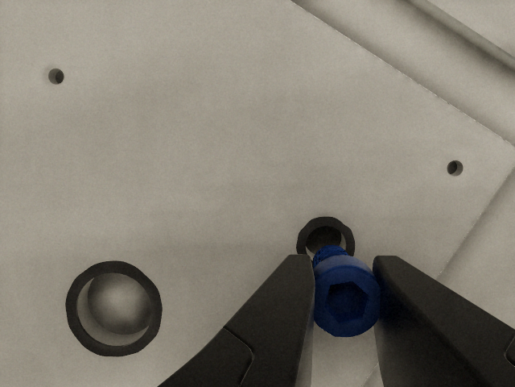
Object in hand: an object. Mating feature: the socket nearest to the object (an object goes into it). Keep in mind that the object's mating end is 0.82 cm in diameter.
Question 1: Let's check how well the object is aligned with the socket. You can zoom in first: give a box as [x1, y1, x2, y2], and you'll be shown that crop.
[290, 200, 420, 330]
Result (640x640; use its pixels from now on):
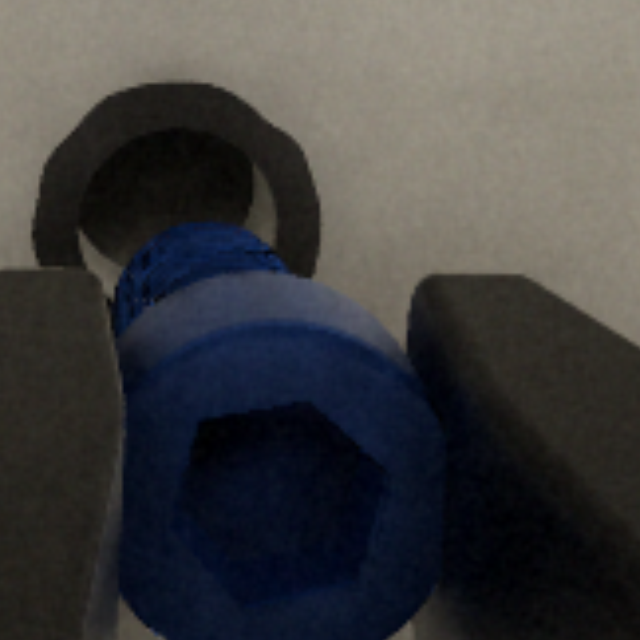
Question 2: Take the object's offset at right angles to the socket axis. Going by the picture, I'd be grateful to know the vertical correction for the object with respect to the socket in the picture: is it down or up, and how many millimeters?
Up, 3 mm
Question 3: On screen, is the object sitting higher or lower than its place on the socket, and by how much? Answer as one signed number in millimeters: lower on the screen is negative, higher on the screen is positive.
-3 mm
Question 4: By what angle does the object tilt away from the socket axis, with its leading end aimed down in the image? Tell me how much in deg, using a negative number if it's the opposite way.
0
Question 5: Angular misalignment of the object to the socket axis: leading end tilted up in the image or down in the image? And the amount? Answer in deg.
0°
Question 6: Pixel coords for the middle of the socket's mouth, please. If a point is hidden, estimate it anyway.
(177, 226)
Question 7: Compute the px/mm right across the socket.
22.6
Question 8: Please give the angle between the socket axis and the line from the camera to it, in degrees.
12
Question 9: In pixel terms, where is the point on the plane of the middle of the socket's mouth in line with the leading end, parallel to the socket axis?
(201, 303)
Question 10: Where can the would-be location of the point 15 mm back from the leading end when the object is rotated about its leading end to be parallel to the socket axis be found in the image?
(236, 397)
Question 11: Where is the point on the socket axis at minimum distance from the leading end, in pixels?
(179, 231)
